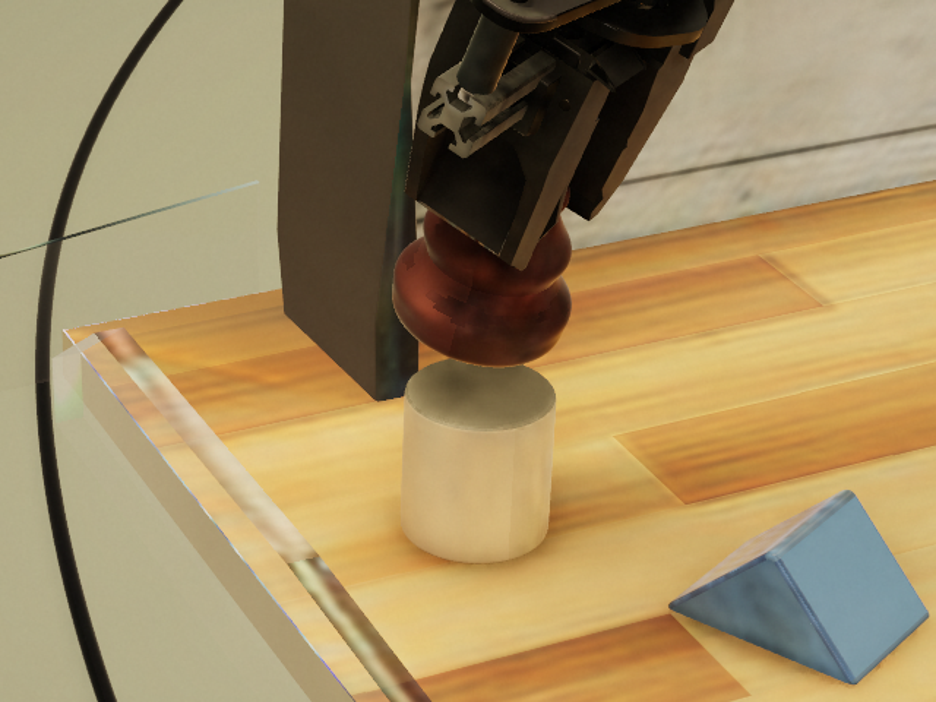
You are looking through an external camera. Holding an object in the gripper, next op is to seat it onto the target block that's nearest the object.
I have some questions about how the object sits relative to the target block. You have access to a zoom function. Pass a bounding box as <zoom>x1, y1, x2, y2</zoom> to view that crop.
<zoom>330, 230, 610, 510</zoom>
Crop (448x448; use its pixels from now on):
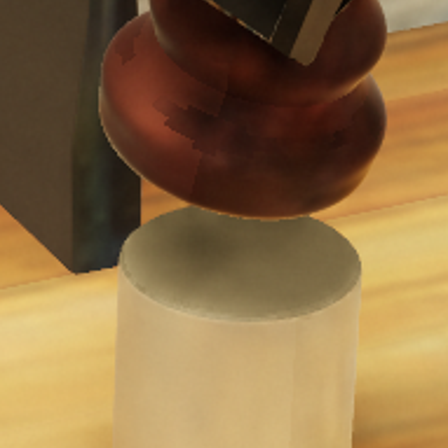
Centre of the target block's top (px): (240, 257)
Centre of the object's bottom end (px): (228, 150)
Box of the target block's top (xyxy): [119, 199, 362, 318]
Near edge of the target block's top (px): (238, 318)
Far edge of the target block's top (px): (243, 198)
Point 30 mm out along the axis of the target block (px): (252, 28)
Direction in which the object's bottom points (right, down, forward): [-0.23, 0.79, 0.57]
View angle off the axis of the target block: 61°
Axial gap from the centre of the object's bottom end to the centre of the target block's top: 13 mm
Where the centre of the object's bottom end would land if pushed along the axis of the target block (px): (224, 251)
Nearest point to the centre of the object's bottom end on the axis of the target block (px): (246, 156)
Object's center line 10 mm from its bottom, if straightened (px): (232, 73)
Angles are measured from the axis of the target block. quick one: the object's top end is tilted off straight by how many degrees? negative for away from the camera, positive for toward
+7°
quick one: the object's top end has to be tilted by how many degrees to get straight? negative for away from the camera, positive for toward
-7°
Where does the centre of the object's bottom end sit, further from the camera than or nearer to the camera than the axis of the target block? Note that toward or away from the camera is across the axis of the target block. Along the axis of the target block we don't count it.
Further
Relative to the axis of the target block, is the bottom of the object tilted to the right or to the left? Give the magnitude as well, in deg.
11° left
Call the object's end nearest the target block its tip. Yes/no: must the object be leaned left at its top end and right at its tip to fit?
yes
